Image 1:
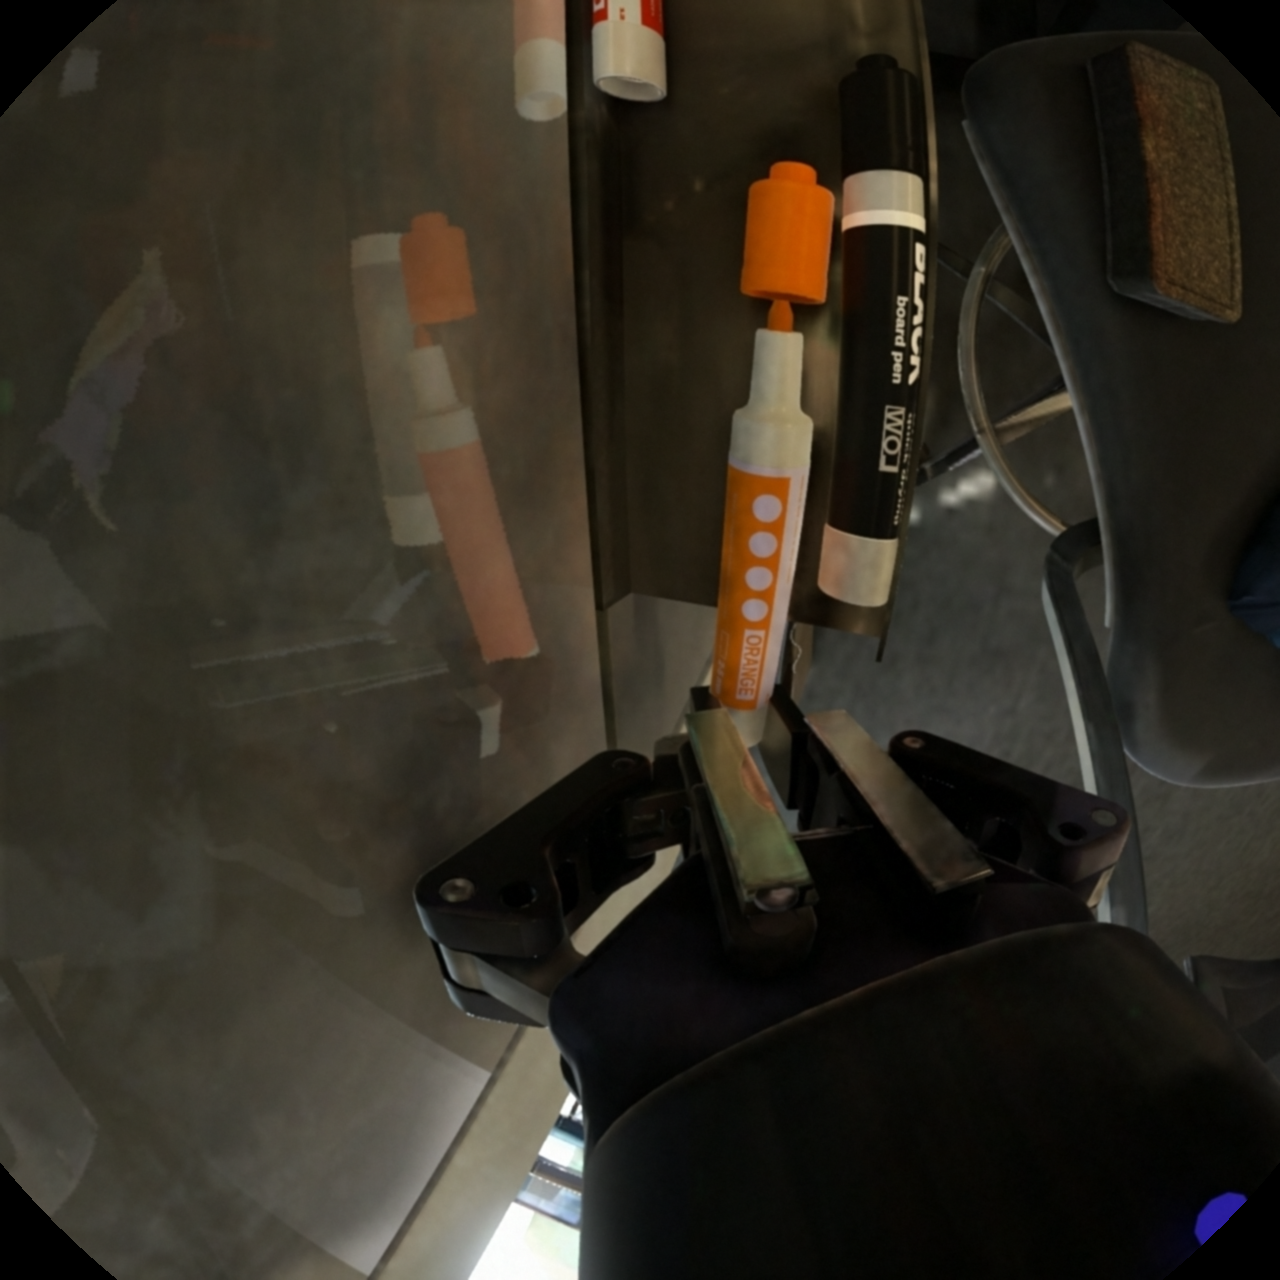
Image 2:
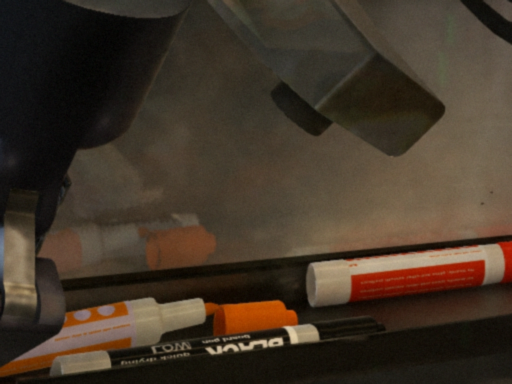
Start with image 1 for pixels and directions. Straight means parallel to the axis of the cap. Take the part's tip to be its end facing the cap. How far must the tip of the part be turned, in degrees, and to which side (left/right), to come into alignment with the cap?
2 degrees, right
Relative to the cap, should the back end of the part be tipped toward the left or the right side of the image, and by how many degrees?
Toward the left side, 2 degrees
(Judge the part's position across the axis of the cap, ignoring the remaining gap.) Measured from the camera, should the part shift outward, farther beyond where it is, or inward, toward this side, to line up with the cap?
Outward
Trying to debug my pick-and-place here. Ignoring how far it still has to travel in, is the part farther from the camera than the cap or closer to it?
Closer
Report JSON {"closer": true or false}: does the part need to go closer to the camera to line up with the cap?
{"closer": false}
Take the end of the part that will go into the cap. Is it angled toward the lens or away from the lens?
Toward the lens
